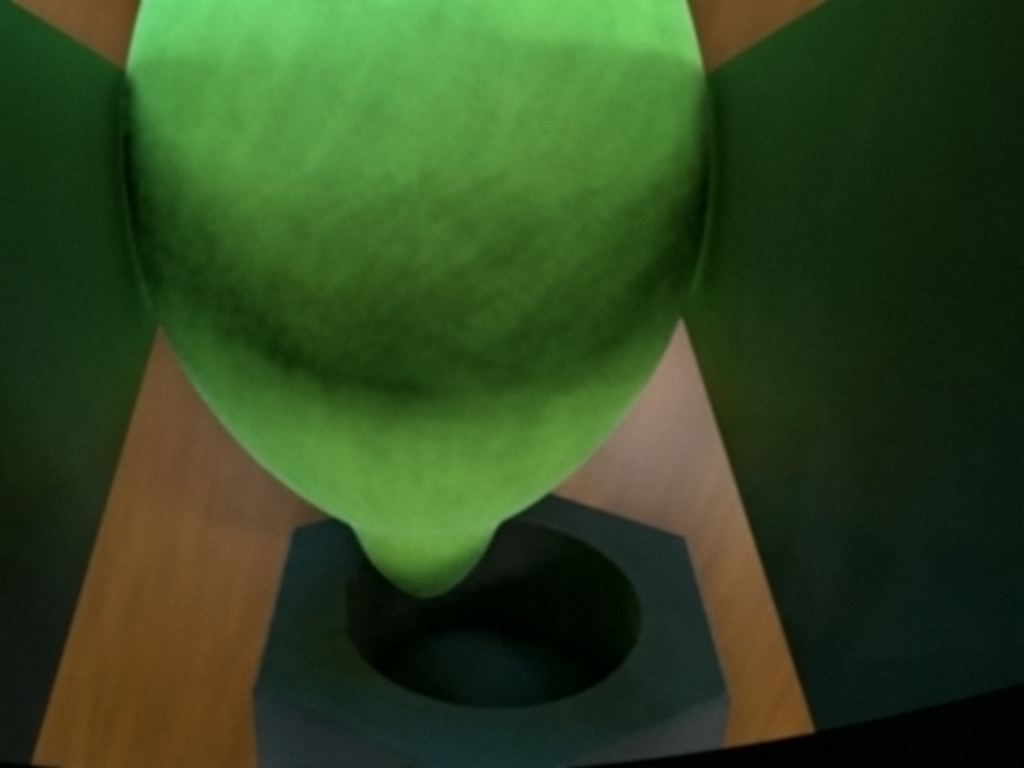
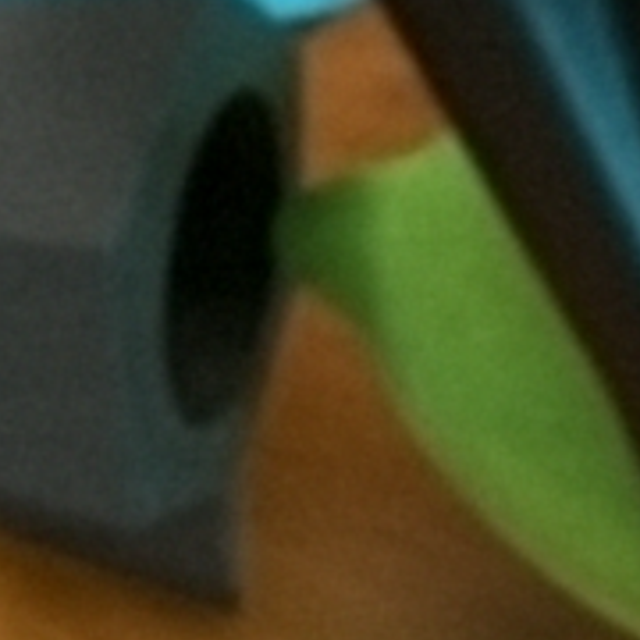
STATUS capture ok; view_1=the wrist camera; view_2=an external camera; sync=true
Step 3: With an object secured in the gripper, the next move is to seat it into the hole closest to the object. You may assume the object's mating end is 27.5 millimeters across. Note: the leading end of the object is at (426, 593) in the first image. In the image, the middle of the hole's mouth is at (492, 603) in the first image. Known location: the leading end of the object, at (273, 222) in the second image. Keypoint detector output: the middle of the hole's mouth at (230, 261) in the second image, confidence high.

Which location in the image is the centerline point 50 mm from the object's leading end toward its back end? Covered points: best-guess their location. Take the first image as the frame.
(418, 36)
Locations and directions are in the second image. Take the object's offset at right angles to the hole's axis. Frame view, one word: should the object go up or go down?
down
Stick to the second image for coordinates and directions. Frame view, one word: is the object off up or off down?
up
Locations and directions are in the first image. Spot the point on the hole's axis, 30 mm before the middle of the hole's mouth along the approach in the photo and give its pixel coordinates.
(506, 314)
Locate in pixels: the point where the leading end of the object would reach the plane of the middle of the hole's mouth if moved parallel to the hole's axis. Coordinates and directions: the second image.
(255, 221)
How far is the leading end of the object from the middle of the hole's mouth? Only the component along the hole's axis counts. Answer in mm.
1.5 mm
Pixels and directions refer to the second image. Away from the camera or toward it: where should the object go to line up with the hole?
Toward it
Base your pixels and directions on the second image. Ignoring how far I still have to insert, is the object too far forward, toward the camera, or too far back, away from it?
It's too far back.
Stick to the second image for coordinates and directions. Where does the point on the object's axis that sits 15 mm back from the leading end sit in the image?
(480, 265)
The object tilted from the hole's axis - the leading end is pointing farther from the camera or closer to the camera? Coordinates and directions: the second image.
Closer
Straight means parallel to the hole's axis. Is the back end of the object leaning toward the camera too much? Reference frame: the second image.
No
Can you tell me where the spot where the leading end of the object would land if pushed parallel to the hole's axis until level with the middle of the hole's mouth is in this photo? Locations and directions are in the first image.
(426, 605)
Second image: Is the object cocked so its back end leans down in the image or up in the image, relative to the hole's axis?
Down
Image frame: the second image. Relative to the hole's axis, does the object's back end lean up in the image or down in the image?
Down
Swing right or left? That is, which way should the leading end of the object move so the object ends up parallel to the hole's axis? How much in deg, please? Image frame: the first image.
Left, 2 degrees
